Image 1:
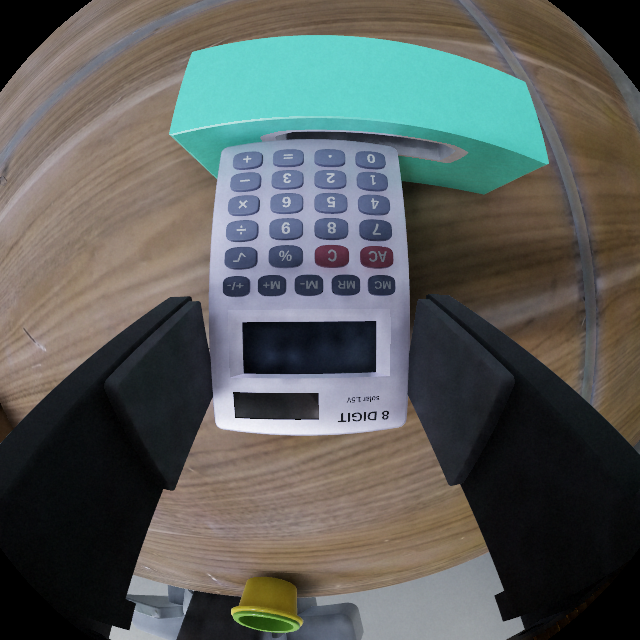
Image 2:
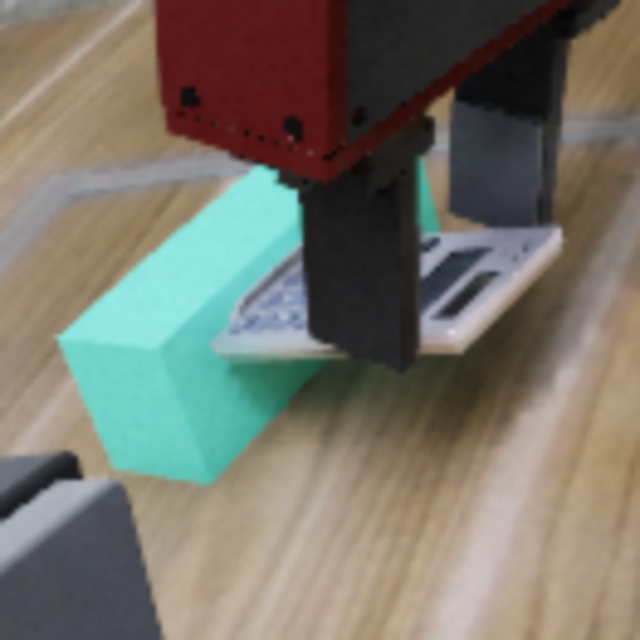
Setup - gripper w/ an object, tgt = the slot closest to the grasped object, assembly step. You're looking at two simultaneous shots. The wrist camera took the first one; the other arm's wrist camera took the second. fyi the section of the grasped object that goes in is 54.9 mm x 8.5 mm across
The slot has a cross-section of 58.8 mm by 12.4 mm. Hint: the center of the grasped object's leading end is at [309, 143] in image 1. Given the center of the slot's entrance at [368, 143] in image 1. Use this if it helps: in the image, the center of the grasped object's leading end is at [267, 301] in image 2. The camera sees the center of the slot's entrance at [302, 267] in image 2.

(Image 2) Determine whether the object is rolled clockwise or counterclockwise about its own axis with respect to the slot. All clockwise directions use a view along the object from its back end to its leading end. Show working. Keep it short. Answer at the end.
Across its leading end, its midline runs from [263, 292] to [271, 311]
Matched to the slot, that would run from [263, 292] to [272, 310]
So it's rolled about 2° clockwise
So: Clockwise
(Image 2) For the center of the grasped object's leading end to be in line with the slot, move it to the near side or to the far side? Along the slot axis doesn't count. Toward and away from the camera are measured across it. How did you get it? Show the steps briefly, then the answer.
Image 2: leading end at [267, 301], slot at [302, 267]
Image 1: leading end at [309, 143], slot at [368, 143]
Let g be the gap along the axis, d the offset away from image 2's camera, and s the offset downward in image 2
s ≈ 10.3 mm
In image 2 it looks -8.9 mm out along the axis: 0.77 g + 0.64 d - 0.01 s = -8.9
In image 1 it looks -18.4 mm across the axis (right is positive): 0.69 d - 0.72 s = -18.4
Solving: g = 1.8 mm, d = -15.9 mm
So: Far side
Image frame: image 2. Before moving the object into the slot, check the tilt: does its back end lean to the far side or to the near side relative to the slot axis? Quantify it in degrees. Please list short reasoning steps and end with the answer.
If it were straight, the object would be seen about 49° from end-on
It's seen about 46° from end-on
Its back end leans 49 - 46 = 3° to the near side, so its leading end points to the far side
So: 3 degrees to the near side
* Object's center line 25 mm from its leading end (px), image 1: [308, 213]
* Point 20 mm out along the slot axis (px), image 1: [370, 198]
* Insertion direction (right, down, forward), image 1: [0.01, -0.99, -0.14]
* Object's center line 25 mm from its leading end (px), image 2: [333, 296]
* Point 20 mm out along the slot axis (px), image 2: [356, 272]
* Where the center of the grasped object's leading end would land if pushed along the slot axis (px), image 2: [263, 301]
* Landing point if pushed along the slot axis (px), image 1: [309, 139]
